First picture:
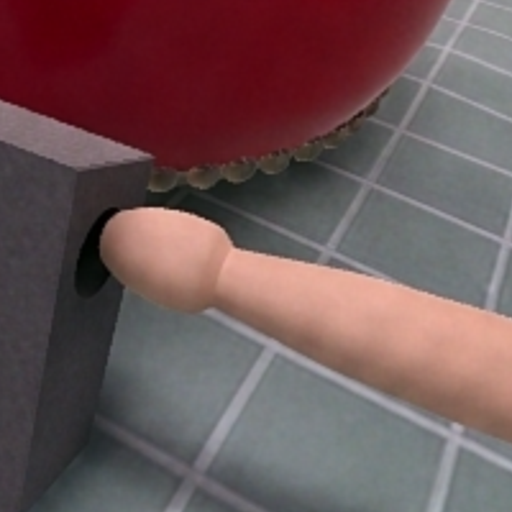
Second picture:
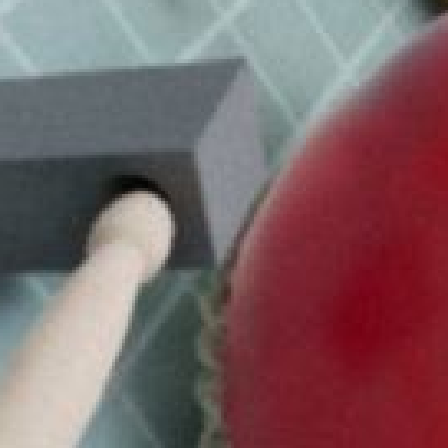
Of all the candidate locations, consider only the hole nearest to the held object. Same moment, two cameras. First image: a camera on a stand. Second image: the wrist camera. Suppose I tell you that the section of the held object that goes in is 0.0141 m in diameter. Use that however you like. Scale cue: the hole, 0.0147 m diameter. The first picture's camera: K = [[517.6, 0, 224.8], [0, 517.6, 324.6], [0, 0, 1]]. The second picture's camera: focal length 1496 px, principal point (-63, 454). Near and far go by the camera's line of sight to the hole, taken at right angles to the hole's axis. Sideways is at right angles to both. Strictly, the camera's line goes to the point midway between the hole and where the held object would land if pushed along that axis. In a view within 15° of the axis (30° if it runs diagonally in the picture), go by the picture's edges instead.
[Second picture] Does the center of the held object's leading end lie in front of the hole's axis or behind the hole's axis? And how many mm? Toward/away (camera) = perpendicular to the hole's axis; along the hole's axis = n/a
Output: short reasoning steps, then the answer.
The second picture: leading end at (148, 208), hole at (132, 209)
The first picture: leading end at (107, 235), hole at (101, 253)
Let g be the gap along the axis, d the offset away from the second picture's camera, and s the offset to the right in the second picture
s ≈ 2.3 mm
In the second picture it looks -1.6 mm out along the axis: 0.59 g + 0.81 d - 0.01 s = -1.6
In the first picture it looks 0.0 mm out along the axis: 0.93 g + 0.36 d + 0.1 s = 0.0
Solving: g = 0.7 mm, d = -2.5 mm
Answer: In front, 2.5 mm
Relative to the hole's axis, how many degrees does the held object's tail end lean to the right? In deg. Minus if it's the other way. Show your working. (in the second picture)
Leading end at (148, 208)
50 mm back along its center line: (59, 369)
If it were straight, that would be at (53, 367)
The difference has a component of 5.9 px to the right
At about 6.21 px/mm, that's 5.9 / 6.21 = 1.0 mm
Its tail end leans asin(1.0 / 50) = 1° that way, so its leading end points to the left
Answer: 1
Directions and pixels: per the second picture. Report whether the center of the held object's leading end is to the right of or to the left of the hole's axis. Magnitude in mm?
Right, 2.3 mm
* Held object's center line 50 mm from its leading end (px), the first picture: (437, 355)
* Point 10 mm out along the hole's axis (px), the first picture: (160, 277)
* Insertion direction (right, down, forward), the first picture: [-0.92, -0.37, 0.12]
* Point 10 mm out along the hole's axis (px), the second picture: (115, 238)
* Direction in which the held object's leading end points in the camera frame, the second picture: [0.38, -0.63, 0.68]
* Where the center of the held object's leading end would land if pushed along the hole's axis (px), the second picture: (149, 206)
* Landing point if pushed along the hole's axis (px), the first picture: (103, 234)
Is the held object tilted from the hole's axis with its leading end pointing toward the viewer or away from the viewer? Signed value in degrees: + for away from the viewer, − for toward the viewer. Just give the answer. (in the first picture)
0
